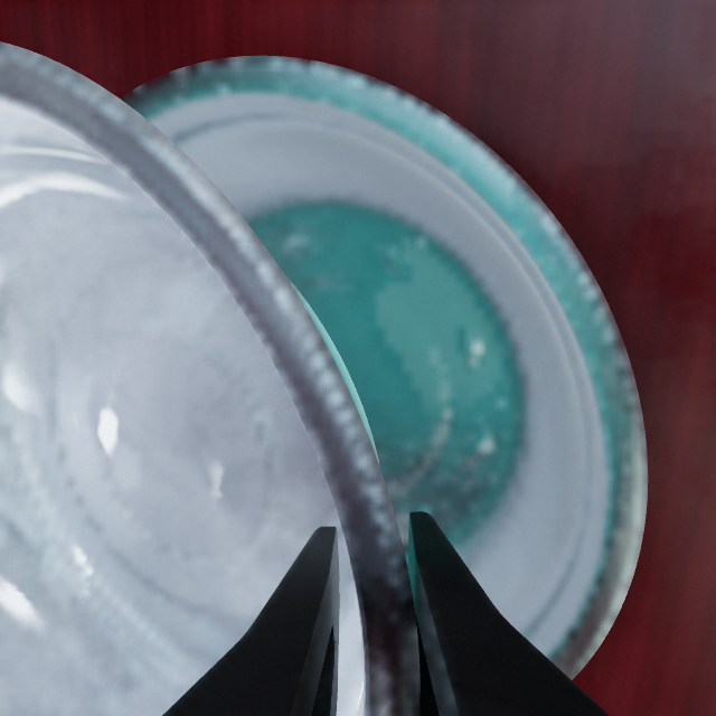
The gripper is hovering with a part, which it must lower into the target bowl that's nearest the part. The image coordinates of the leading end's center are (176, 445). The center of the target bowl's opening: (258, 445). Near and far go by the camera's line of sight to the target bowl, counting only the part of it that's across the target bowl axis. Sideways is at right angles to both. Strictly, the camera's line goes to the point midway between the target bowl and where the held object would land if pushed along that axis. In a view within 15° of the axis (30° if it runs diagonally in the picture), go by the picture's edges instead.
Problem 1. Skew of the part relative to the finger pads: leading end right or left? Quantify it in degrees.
28 deg right

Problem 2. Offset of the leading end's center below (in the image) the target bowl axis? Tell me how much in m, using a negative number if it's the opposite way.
-0.0112

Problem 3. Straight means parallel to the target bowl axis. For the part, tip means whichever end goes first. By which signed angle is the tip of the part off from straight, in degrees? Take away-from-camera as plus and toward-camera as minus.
-2°

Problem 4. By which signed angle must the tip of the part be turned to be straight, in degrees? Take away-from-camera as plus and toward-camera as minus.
+2°

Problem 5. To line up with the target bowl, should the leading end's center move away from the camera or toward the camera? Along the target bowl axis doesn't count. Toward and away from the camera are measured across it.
Toward

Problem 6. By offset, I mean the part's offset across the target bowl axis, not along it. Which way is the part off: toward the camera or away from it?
Away from the camera, 11.4 mm.
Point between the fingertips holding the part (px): (373, 547)
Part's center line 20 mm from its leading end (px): (114, 476)
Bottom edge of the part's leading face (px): (279, 625)
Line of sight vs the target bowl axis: 42 deg
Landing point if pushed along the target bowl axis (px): (209, 426)
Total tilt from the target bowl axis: 4 deg
